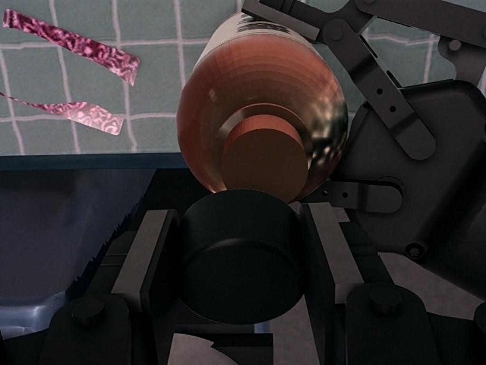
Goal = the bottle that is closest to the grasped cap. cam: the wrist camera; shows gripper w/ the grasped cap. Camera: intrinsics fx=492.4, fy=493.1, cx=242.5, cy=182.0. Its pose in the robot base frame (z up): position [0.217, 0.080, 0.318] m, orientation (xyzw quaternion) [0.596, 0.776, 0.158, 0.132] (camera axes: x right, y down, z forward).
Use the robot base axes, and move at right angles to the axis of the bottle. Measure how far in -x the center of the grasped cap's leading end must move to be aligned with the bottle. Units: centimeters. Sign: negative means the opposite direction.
0.9
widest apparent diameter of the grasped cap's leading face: 124 px
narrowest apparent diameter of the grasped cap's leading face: 88 px
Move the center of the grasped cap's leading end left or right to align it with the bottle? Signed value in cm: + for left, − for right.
-0.7
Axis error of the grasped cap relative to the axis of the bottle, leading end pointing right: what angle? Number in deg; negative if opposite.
-1
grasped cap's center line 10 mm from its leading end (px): (240, 266)
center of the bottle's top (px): (264, 170)
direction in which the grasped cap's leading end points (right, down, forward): [-0.01, -0.62, 0.78]
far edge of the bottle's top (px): (264, 209)
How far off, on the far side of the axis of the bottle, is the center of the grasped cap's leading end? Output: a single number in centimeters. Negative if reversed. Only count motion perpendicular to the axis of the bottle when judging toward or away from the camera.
0.8
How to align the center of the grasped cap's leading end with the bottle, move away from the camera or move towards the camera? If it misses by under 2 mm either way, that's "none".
towards
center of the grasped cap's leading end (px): (240, 235)
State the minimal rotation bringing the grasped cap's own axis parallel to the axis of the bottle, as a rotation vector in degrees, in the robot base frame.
[5, -14, 0]
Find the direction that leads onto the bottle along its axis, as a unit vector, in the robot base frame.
[0.00, 0.00, -1.00]
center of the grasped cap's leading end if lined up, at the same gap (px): (266, 208)
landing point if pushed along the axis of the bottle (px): (242, 194)
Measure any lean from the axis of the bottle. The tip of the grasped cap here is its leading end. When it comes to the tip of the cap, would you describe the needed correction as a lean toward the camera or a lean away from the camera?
Away
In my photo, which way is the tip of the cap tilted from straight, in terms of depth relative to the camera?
Toward the camera
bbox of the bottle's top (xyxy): [221, 128, 308, 209]
